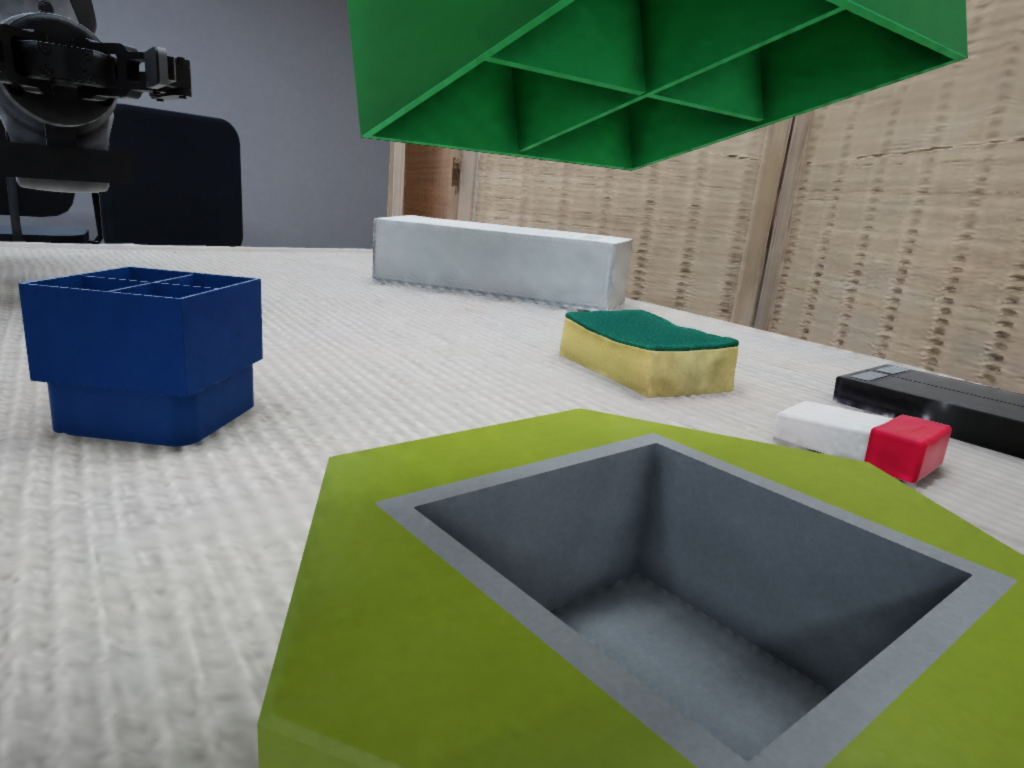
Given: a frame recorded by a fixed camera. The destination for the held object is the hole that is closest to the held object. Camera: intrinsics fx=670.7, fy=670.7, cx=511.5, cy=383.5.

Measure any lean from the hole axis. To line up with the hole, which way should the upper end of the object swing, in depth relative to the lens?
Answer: Toward the lens
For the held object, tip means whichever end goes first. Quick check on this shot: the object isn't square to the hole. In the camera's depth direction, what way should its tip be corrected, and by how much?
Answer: Away from the camera, 10°
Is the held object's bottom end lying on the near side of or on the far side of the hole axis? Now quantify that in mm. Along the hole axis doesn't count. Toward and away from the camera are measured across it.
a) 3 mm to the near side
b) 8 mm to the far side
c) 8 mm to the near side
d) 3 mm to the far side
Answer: d
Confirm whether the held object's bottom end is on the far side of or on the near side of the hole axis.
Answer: far side
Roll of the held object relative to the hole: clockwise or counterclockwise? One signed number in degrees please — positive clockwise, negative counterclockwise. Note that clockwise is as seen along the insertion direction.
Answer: 1
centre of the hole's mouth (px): (683, 539)
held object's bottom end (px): (645, 100)
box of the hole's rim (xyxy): [412, 442, 973, 763]
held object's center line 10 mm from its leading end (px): (641, 30)
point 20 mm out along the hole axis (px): (702, 427)
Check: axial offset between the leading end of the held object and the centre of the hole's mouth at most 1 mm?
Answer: no
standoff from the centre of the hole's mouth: 68 mm
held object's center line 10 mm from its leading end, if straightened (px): (655, 25)
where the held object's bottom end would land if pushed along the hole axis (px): (594, 515)
